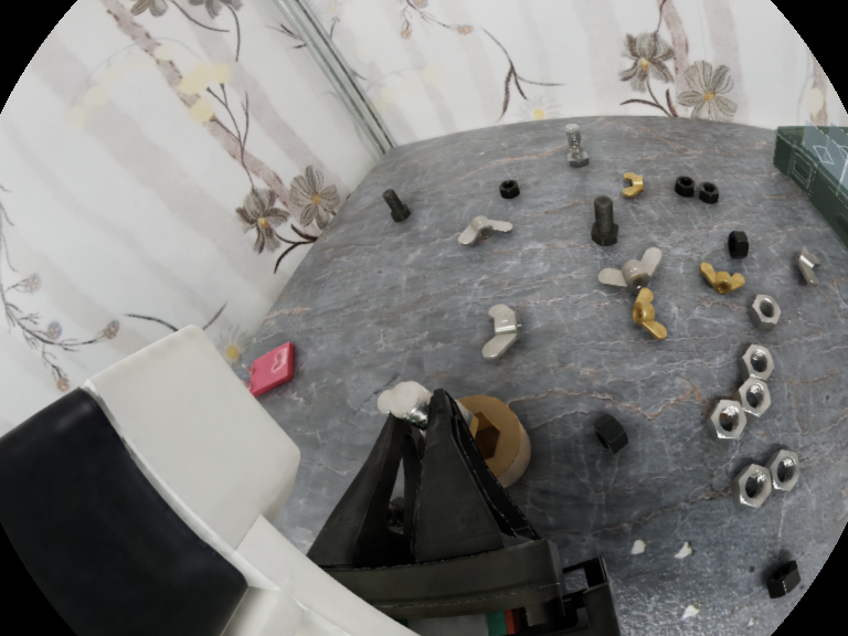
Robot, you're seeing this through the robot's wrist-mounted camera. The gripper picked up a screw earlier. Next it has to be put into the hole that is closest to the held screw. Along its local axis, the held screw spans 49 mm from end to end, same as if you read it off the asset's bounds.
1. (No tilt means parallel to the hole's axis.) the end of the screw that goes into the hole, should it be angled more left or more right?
left
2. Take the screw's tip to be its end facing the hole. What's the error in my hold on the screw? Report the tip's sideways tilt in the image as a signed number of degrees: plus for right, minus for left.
4°
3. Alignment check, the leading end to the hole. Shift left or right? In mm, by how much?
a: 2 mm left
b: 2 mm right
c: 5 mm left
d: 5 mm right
d
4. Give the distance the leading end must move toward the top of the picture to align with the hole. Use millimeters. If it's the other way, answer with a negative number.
-1
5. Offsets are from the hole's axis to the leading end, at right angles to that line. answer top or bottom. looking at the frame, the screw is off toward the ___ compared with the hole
top
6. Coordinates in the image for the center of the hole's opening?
[473, 438]
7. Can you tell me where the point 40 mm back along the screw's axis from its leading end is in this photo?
[415, 404]
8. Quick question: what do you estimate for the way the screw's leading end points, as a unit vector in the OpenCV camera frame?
[0.48, 0.53, 0.70]
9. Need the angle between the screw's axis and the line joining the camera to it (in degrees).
28°
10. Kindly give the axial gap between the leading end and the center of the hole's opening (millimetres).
17 mm
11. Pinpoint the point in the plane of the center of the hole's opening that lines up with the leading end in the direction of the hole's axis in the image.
[465, 437]
